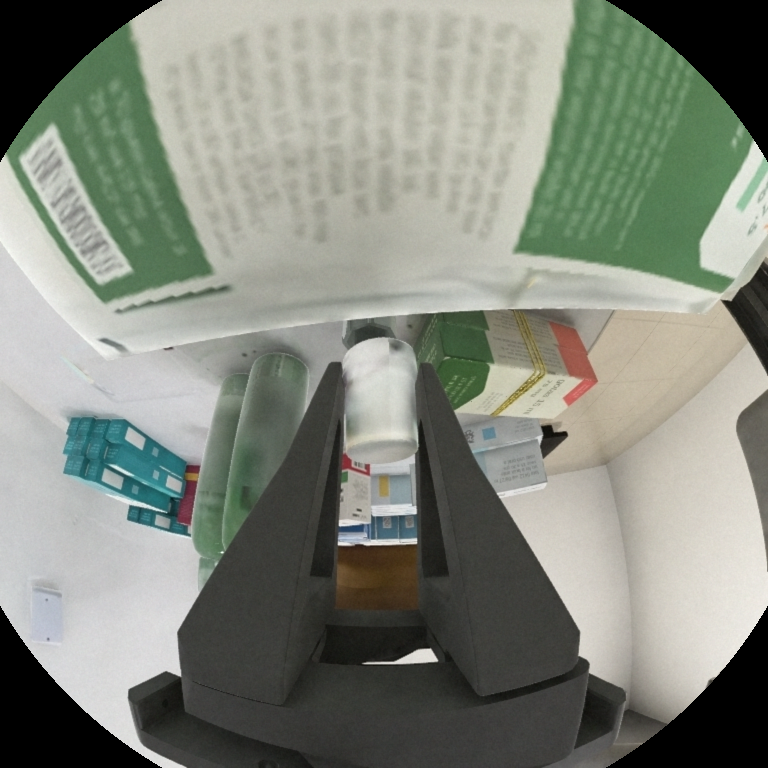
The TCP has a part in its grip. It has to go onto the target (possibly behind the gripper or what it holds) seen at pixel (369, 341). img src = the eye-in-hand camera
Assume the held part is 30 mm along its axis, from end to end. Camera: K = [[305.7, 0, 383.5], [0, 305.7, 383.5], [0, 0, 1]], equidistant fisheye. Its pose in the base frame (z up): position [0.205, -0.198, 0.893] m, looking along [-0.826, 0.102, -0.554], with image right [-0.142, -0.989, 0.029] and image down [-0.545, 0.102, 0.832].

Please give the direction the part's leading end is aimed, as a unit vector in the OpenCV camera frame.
[-0.03, -0.83, 0.56]

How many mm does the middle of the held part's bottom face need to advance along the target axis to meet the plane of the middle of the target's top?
7.1 mm

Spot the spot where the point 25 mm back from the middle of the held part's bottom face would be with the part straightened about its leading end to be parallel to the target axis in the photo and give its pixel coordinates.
[380, 436]

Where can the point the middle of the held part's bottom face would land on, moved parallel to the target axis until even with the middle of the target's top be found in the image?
[378, 342]

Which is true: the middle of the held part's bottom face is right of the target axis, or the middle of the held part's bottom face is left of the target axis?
Right

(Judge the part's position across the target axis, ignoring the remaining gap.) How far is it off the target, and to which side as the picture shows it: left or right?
2.7 mm to the right

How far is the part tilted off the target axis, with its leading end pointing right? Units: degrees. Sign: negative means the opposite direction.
0

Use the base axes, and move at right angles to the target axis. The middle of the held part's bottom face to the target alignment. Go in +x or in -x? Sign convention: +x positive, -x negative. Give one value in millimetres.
+0.6

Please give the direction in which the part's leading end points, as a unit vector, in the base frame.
[0.00, 0.01, -1.00]

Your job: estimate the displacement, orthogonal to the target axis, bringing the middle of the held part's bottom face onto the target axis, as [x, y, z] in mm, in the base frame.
[0.6, 2.6, 0.0]
